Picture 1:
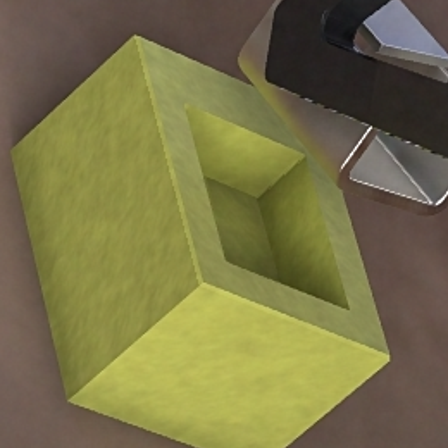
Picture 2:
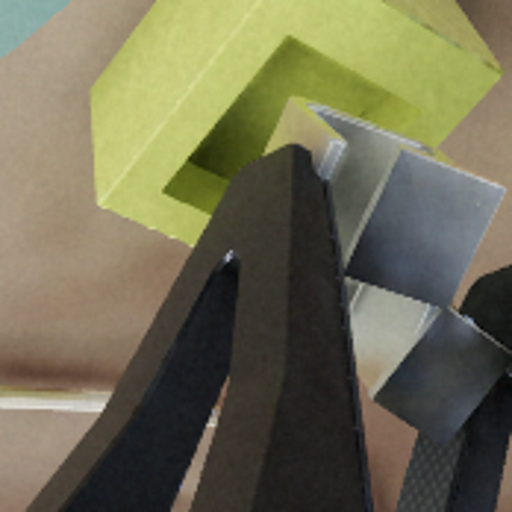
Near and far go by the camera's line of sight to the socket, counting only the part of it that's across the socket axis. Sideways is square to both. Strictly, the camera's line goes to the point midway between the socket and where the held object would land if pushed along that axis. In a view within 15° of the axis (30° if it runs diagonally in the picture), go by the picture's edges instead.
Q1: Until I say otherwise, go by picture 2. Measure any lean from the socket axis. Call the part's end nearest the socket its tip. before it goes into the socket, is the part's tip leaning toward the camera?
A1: no

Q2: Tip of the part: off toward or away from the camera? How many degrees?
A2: Away, 11°

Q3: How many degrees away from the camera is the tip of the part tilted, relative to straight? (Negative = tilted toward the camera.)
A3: 11°

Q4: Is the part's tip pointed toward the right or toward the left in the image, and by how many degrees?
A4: Toward the left, 12°

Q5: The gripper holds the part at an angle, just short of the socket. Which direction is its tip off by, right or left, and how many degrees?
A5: Left, 12 degrees

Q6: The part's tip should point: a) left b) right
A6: b

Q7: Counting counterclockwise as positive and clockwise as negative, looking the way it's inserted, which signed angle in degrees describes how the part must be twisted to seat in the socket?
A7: -8°

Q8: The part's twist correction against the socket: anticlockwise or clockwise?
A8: The twist correction is clockwise.

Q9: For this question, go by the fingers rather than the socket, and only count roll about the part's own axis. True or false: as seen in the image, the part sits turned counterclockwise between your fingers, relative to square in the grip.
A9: True
